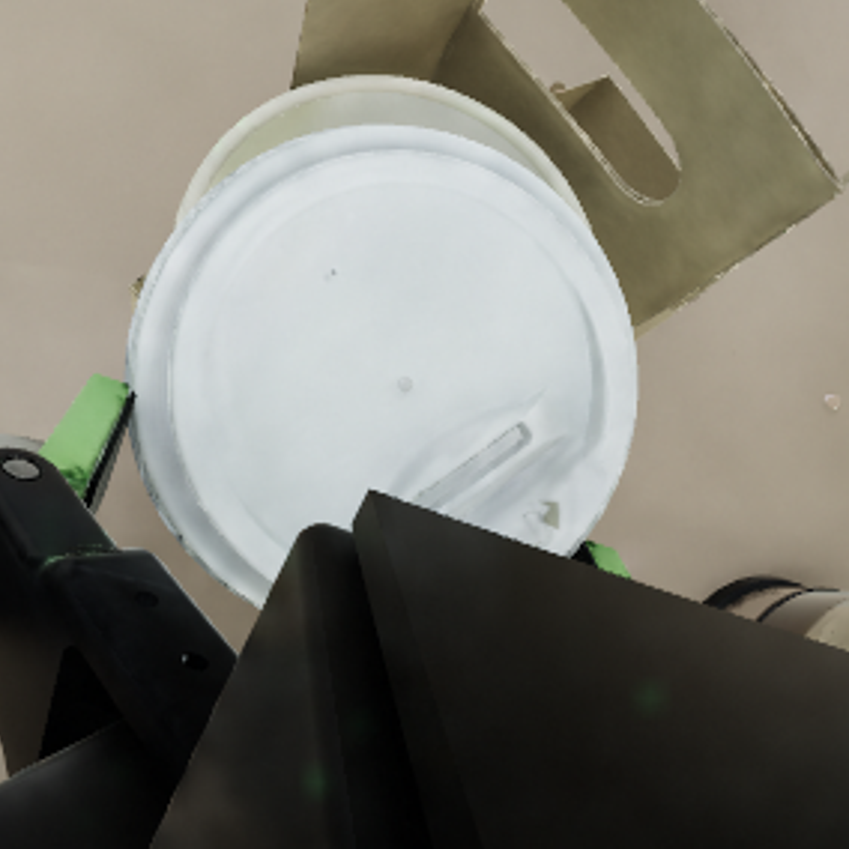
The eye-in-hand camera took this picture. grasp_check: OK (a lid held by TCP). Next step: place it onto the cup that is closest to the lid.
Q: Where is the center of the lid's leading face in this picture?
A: (391, 383)

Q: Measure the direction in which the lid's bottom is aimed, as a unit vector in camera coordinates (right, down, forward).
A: [-0.23, -0.06, 0.97]

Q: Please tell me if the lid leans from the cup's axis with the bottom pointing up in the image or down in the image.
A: up

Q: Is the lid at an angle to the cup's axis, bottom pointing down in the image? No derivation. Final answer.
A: no

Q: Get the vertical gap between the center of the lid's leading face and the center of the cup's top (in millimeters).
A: 10.1

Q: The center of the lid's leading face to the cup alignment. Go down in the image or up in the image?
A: up

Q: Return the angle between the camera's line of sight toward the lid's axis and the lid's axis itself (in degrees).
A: 12

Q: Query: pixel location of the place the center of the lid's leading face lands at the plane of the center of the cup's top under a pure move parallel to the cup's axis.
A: (379, 394)

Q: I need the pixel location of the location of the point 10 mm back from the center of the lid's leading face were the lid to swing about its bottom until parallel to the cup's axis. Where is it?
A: (404, 371)

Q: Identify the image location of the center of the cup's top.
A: (402, 270)

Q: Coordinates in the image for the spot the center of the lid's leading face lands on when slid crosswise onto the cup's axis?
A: (415, 253)
